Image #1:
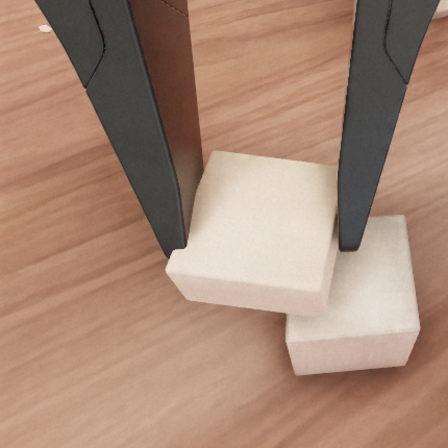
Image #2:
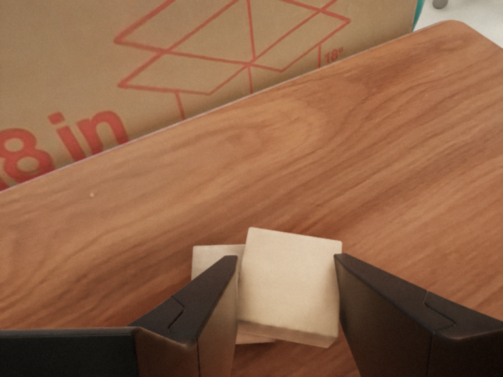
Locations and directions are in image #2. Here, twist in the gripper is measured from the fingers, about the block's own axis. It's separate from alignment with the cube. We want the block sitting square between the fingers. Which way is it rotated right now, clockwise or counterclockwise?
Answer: Right now it's rotated clockwise, by 11.2°.
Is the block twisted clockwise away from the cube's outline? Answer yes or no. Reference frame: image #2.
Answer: Yes
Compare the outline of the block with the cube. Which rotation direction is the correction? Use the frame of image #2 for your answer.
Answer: Counterclockwise
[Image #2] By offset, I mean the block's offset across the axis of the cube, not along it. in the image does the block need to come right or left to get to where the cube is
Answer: left
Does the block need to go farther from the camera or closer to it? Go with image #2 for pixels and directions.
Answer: Farther from the camera, by 4.2 mm.
